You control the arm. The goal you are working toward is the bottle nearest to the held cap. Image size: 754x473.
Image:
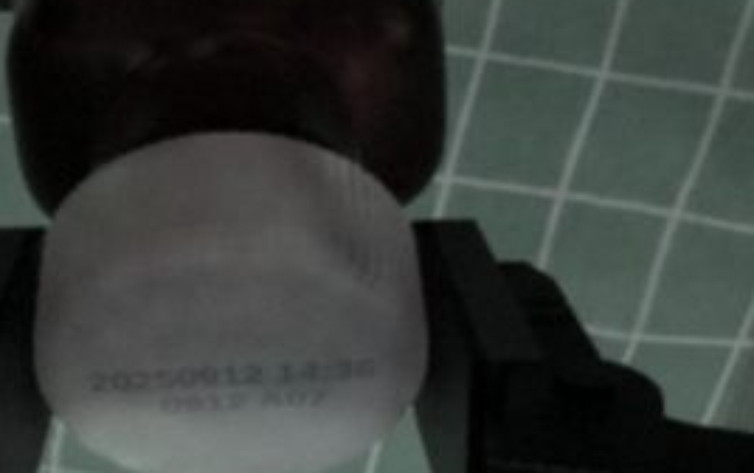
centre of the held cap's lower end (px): (229, 266)
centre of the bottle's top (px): (229, 241)
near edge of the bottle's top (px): (227, 111)
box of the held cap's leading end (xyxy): [42, 128, 415, 381]
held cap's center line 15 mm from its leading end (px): (231, 376)
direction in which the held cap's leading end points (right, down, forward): [-0.01, -0.65, 0.76]
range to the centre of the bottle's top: 16.4 cm
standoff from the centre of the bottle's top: 9.3 mm
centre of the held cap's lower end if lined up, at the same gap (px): (230, 287)
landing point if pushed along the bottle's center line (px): (228, 220)

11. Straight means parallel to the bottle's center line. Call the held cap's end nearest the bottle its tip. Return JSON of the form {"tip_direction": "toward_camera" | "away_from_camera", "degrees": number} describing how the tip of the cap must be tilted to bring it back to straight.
{"tip_direction": "away_from_camera", "degrees": 14}

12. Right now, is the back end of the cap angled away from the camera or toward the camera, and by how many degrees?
Away from the camera, 14 degrees

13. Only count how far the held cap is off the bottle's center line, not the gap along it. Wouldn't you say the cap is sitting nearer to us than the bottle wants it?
Yes

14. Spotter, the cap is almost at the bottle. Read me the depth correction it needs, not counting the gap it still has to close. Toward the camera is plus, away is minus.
-2.9 mm
